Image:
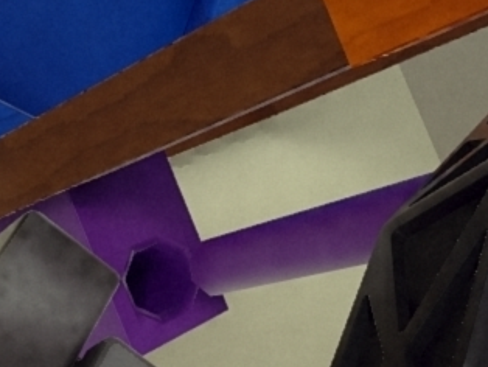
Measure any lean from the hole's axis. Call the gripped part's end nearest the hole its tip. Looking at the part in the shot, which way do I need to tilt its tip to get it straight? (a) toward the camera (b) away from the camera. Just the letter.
a
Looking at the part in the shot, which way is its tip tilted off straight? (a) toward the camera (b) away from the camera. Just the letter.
b
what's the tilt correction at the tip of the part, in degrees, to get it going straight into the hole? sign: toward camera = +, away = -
+8°
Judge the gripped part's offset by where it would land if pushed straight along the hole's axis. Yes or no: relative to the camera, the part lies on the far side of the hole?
Yes
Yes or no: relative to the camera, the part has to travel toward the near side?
Yes
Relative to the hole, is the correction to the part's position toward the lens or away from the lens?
Toward the lens
